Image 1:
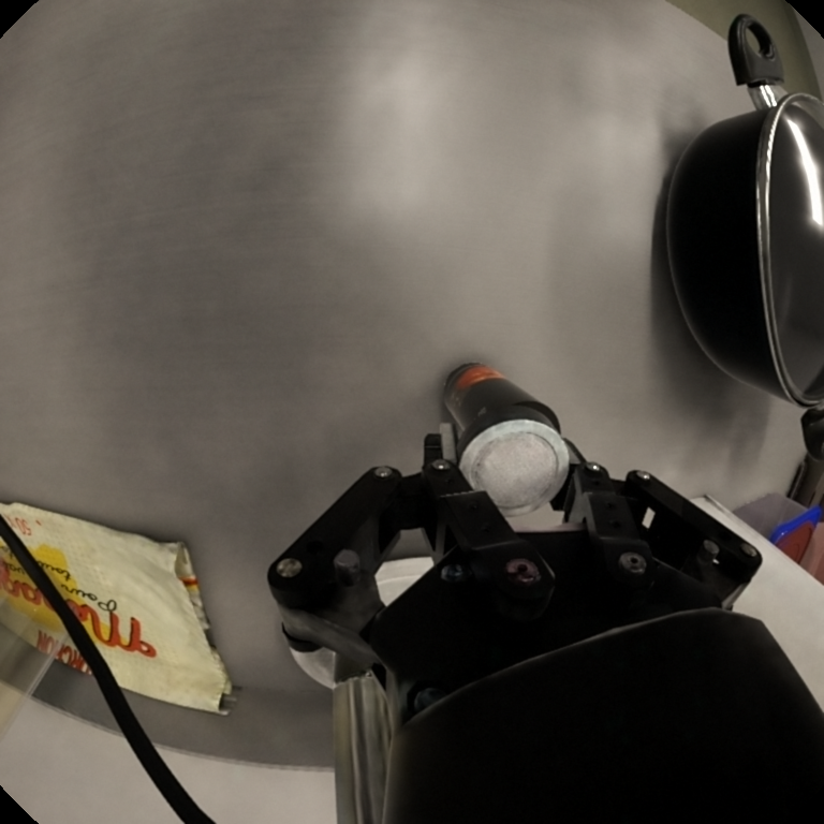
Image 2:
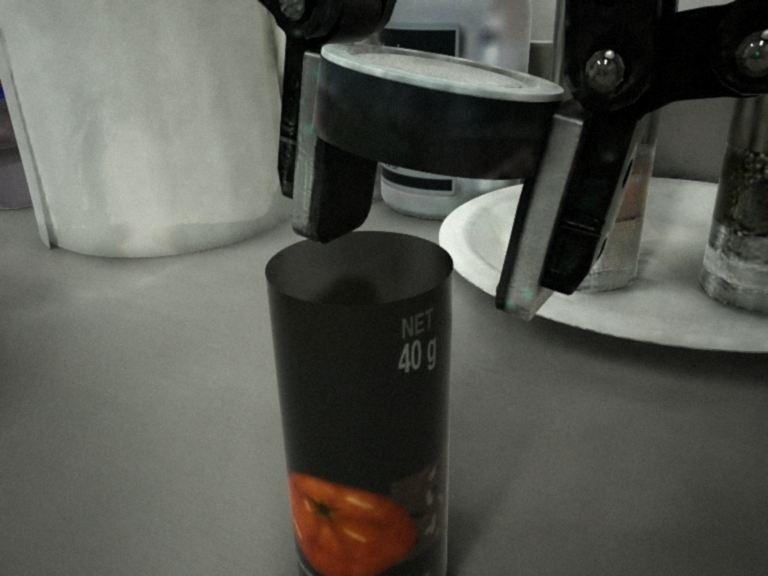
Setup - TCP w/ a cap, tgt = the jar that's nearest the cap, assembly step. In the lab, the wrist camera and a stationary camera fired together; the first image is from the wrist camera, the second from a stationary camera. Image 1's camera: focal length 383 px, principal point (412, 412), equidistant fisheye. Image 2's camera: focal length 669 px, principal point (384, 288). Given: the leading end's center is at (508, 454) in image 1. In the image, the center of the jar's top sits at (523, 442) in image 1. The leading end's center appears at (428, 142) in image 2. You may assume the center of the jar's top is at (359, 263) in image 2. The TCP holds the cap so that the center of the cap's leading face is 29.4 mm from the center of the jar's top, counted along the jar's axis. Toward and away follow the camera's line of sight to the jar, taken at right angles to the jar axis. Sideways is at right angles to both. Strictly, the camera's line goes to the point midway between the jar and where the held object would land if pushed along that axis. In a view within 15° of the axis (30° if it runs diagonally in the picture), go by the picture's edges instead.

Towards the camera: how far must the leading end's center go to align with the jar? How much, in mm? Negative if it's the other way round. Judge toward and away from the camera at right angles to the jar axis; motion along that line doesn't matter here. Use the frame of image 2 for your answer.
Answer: -16.7

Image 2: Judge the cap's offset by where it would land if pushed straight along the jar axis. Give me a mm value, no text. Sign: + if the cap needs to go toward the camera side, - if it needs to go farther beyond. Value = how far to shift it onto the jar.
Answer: -16.7

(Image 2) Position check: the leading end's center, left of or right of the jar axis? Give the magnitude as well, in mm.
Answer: right, 13.6 mm

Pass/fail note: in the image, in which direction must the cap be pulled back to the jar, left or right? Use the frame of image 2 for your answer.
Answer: Left
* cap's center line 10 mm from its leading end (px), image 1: (513, 469)
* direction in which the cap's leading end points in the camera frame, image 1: [0.03, -0.40, 0.92]
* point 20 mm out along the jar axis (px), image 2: (355, 171)
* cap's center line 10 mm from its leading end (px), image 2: (439, 83)
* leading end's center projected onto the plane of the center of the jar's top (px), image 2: (427, 295)
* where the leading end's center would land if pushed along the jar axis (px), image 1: (484, 427)
